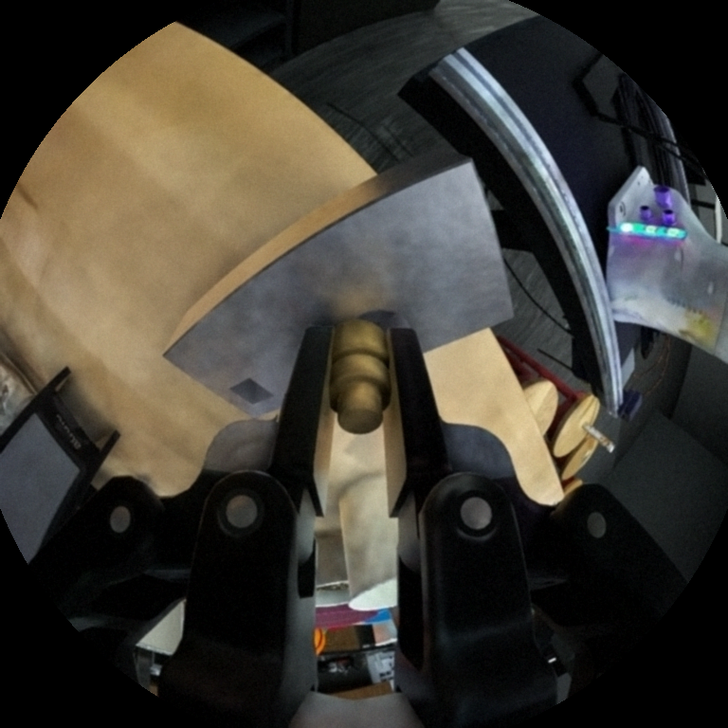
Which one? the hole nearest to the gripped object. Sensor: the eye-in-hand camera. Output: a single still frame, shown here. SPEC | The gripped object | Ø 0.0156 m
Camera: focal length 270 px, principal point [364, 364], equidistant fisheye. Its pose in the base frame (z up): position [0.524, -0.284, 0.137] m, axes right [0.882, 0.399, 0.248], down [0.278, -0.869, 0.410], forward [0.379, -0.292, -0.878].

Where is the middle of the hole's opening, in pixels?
[378, 335]
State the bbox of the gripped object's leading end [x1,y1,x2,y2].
[326, 318, 387, 369]
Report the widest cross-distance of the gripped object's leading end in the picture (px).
61
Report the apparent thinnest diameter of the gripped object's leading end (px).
51
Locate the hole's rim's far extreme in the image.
[379, 356]
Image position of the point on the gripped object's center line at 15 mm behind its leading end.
[358, 387]
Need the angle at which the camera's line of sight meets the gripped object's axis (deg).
35
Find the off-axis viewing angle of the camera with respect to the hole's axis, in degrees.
43
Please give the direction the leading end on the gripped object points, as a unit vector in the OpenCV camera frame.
[-0.04, -0.62, 0.78]
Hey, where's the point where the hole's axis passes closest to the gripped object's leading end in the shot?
[379, 340]
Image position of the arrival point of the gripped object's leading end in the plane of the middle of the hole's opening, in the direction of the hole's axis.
[357, 340]
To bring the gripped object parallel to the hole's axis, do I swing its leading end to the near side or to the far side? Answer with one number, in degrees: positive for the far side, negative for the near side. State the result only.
-11
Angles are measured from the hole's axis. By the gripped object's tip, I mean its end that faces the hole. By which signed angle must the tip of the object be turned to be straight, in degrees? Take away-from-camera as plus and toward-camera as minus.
-11°
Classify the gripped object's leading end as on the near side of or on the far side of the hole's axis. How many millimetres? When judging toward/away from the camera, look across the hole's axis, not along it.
1.4 mm to the far side
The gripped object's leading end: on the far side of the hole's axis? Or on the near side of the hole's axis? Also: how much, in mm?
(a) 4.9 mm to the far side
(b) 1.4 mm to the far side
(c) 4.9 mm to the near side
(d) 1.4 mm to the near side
b
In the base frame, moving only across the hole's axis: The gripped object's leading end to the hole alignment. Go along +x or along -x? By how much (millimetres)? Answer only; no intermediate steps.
4.0 mm +x
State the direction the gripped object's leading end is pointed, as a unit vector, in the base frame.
[0.09, 0.30, -0.95]
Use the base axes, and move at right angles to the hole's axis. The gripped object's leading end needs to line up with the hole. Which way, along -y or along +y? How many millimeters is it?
3.7 mm +y
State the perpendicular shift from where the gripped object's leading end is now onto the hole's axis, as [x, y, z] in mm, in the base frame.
[4.0, 3.7, 1.8]
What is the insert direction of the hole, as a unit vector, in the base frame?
[0.00, 0.45, -0.89]
